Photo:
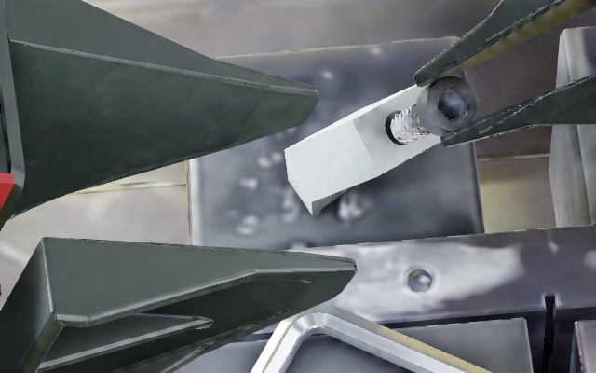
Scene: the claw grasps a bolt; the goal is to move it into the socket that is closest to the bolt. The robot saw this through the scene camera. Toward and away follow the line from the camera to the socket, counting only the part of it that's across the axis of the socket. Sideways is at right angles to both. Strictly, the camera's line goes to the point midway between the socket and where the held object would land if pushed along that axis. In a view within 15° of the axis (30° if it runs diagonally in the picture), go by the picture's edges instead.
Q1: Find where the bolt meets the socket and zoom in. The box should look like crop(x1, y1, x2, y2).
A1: crop(330, 40, 480, 190)
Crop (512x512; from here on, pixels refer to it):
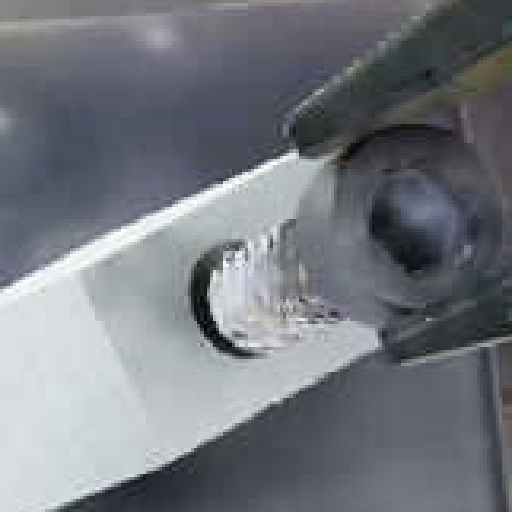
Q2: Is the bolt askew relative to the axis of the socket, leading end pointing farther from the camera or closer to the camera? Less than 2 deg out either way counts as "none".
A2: farther
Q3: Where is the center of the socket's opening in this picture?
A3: (242, 299)
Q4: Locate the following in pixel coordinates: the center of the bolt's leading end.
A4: (258, 299)
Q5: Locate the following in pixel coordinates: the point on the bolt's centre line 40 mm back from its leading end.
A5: (401, 227)
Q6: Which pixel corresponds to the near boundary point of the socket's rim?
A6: (194, 319)
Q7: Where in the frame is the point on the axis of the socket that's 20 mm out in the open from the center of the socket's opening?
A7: (360, 250)
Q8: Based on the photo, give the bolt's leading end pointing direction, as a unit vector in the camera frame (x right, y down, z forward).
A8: [-0.25, 0.12, 0.96]
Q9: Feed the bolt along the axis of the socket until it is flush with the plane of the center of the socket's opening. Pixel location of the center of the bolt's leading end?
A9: (244, 305)
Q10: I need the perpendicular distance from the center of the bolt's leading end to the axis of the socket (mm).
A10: 0.5 mm
